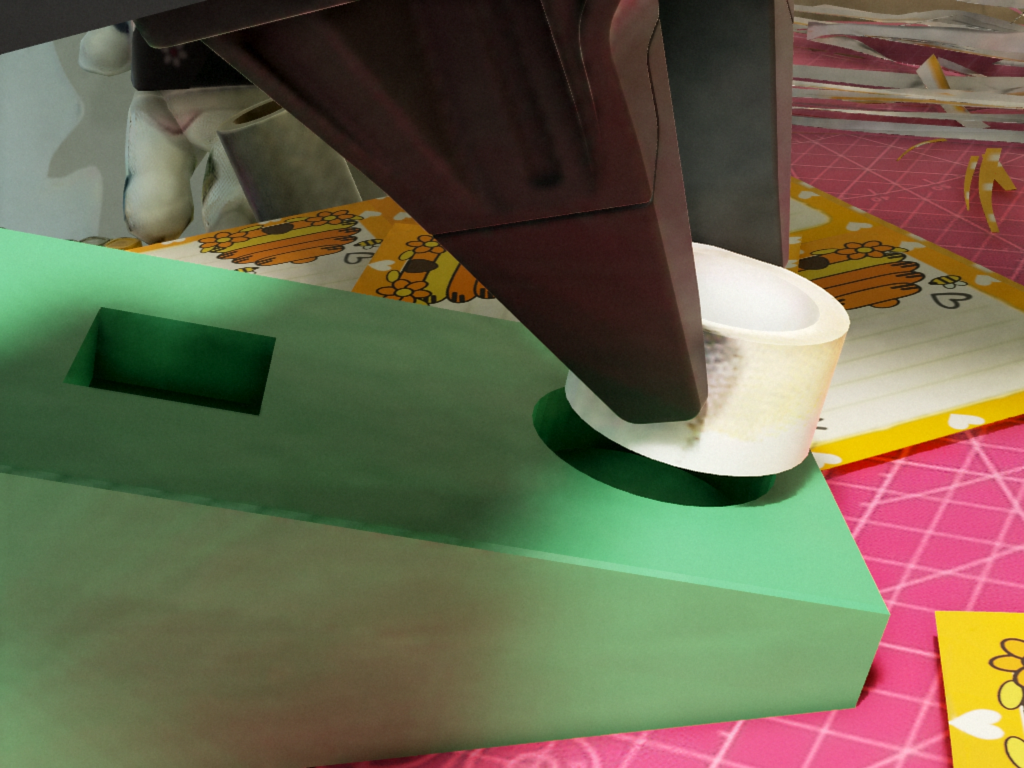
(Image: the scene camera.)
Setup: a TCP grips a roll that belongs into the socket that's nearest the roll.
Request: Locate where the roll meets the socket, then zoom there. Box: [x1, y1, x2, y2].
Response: [340, 120, 900, 680]
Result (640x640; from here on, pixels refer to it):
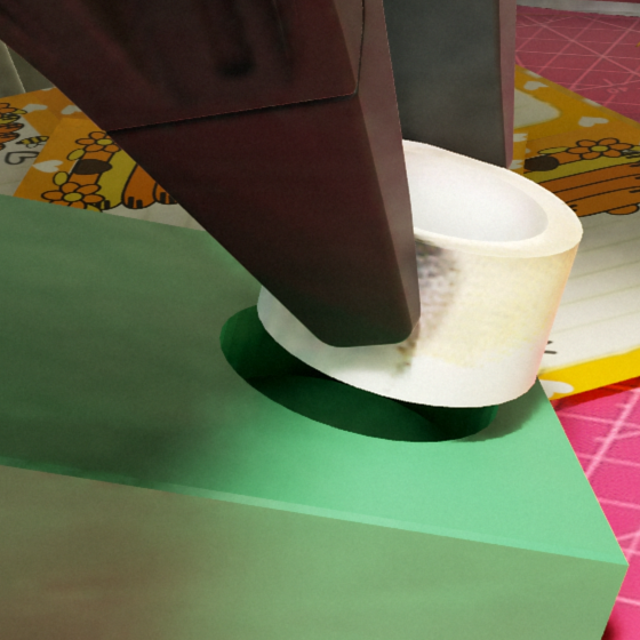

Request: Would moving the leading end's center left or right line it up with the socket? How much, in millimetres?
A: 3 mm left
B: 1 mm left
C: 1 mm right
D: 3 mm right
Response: A

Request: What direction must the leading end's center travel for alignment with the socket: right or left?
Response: Left

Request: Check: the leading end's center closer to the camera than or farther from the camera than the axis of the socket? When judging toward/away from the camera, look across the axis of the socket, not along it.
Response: Closer

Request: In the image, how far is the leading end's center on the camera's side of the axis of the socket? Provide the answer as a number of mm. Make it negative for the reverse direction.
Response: 1

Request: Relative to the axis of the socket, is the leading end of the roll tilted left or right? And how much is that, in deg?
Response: Right, 1°

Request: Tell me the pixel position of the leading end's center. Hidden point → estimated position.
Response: (396, 334)

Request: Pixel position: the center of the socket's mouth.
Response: (359, 366)

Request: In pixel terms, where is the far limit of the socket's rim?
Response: (375, 313)

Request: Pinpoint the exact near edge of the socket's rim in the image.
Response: (339, 429)

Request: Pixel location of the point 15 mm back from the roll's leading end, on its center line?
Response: (428, 221)

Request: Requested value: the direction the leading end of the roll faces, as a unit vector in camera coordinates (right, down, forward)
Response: [-0.20, 0.89, 0.41]

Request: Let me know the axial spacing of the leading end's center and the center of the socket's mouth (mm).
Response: 6 mm

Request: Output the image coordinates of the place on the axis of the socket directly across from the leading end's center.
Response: (371, 323)

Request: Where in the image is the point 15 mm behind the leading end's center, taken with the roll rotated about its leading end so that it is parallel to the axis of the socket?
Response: (430, 222)
